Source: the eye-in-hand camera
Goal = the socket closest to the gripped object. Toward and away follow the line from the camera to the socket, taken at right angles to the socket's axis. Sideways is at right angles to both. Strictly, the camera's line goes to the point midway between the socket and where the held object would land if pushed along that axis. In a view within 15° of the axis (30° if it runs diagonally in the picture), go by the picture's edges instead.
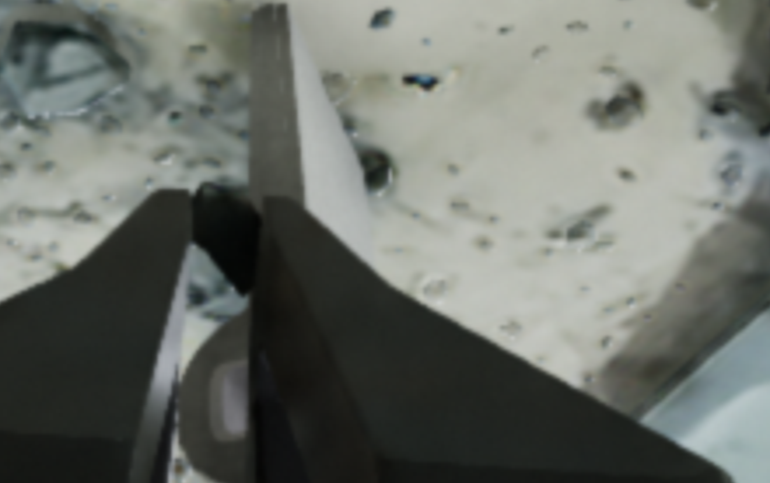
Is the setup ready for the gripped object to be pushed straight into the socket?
No. Swing the gripped object's tail end 9 deg toward the viewer, pivoting on its leading end. Then slide it straight in.
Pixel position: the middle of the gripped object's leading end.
[252, 290]
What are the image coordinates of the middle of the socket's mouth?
[283, 389]
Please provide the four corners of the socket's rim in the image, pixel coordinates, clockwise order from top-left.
[222, 370], [342, 344], [347, 409], [223, 435]
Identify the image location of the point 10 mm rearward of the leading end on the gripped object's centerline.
[211, 207]
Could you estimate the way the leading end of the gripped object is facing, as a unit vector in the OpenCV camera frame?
[0.36, 0.79, 0.49]
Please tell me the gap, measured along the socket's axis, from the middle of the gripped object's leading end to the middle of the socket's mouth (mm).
14 mm
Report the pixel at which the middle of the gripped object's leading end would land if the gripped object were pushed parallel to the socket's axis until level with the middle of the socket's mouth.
[300, 380]
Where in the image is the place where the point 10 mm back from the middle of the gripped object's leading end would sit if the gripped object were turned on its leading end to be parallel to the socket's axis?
[215, 219]
